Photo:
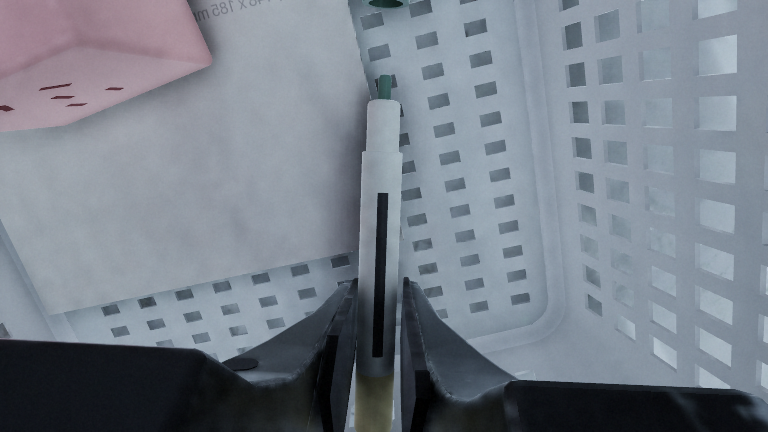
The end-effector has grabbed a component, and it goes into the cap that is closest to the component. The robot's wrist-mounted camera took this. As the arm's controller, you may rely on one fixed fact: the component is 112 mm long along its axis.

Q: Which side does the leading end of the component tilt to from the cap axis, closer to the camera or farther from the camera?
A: farther
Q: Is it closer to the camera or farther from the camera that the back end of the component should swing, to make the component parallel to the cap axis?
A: farther
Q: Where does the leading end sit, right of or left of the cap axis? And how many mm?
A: 0.4 mm right
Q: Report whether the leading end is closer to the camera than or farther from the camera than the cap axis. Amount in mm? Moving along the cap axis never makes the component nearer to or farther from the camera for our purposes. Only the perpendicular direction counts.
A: 3.0 mm closer
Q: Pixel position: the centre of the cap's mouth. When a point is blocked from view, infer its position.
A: (385,3)
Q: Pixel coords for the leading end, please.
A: (385,74)
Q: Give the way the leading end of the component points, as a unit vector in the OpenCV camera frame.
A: [0.03, -0.99, -0.10]
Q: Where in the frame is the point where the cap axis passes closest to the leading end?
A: (383,75)
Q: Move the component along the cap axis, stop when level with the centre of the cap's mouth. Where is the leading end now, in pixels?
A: (387,0)
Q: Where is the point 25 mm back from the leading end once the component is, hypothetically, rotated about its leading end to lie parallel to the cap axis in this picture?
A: (382,158)
